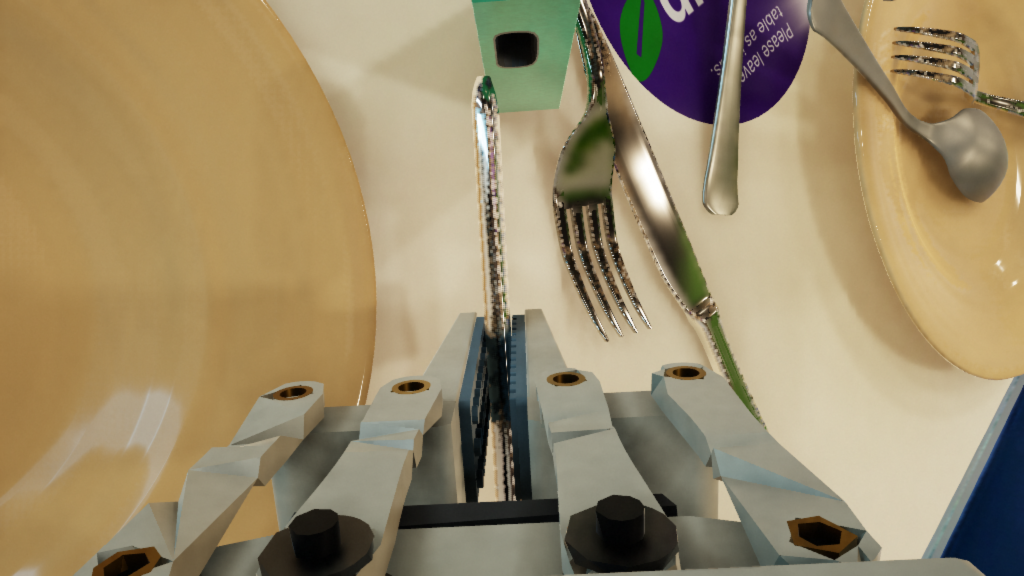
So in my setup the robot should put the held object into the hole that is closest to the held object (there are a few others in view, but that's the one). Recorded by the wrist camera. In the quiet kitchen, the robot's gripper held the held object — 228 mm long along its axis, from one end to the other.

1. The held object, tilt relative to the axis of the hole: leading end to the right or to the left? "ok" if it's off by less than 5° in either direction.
ok

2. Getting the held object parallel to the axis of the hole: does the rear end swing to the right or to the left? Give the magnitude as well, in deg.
1° right

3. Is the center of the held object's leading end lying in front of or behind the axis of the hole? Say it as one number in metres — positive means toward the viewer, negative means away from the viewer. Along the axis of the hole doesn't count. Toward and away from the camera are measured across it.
+0.0026

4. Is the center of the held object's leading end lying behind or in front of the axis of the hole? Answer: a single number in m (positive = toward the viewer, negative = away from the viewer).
+0.0026

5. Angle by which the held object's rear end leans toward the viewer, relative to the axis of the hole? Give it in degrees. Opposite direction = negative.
-1

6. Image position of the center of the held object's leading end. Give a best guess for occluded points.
[484, 80]

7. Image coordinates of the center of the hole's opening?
[516, 50]

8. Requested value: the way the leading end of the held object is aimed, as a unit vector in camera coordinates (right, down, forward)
[-0.05, -1.00, -0.01]

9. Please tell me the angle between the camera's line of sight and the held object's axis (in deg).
74

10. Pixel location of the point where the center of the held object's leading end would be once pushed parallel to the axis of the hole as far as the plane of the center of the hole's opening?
[482, 49]

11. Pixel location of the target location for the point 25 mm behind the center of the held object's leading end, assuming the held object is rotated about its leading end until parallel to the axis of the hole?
[491, 190]
